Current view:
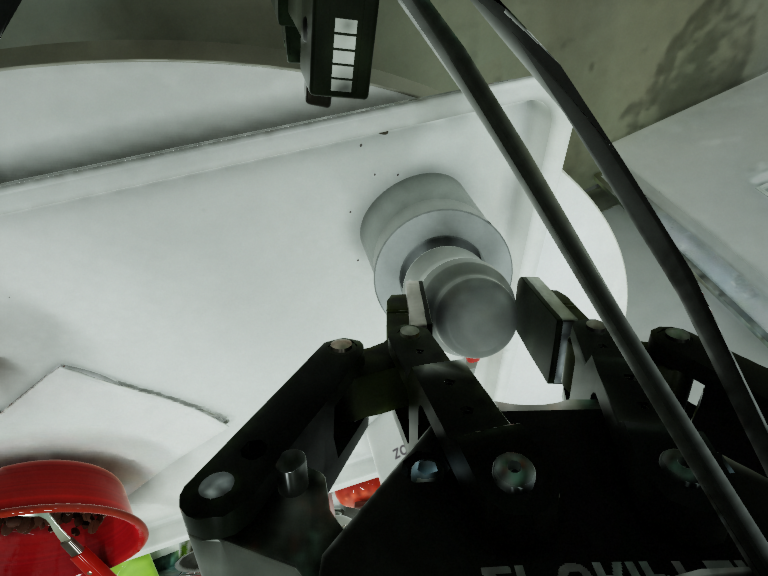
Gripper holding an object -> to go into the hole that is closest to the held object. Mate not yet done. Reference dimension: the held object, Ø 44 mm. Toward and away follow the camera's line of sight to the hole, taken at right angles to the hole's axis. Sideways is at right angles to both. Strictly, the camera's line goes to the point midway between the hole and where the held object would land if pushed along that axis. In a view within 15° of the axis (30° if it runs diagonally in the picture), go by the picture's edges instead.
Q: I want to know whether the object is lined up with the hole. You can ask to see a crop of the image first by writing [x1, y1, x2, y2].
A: [330, 180, 640, 490]
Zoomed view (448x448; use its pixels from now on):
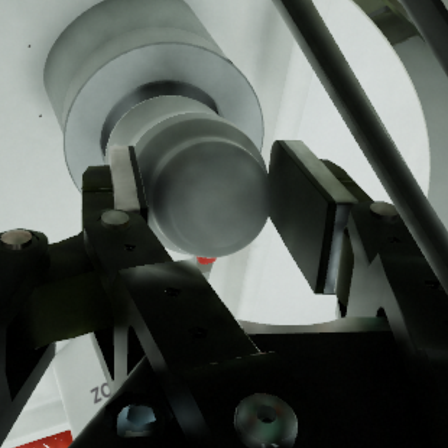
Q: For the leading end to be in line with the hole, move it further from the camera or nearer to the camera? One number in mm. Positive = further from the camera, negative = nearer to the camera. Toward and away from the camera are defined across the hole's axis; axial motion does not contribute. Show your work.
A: Leading end at [169, 159], hole at [163, 141]
Gap along the axis ≈ 25.4 mm
Pushed straight in, it lands at [158, 133]
Its miss has a component of 9.4 px nearer to the camera
Scale that way ≈ 2.44 px/mm
Offset = 9.4 / 2.44 = 3.9 mm
Answer: 3.9
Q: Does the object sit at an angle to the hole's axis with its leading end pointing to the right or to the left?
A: left
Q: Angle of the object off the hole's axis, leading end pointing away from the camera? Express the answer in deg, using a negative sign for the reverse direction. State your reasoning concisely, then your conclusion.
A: If it were straight, the object would be seen about 25° from end-on
It's seen about 12° from end-on
Its back end leans 25 - 12 = 13° nearer to the camera, so its leading end points further from the camera
Answer: 13
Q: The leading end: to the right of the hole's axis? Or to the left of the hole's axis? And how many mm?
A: left, 0.7 mm
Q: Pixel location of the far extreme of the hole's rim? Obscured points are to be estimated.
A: [185, 194]
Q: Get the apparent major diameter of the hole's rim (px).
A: 129 px
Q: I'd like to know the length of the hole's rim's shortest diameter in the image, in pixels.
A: 117 px
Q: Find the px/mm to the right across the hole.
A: 2.7
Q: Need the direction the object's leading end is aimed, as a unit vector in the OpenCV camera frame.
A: [-0.02, -0.14, 0.99]
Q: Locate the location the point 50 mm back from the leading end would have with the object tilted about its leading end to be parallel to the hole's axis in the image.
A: [198, 231]
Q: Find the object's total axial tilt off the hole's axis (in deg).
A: 14°
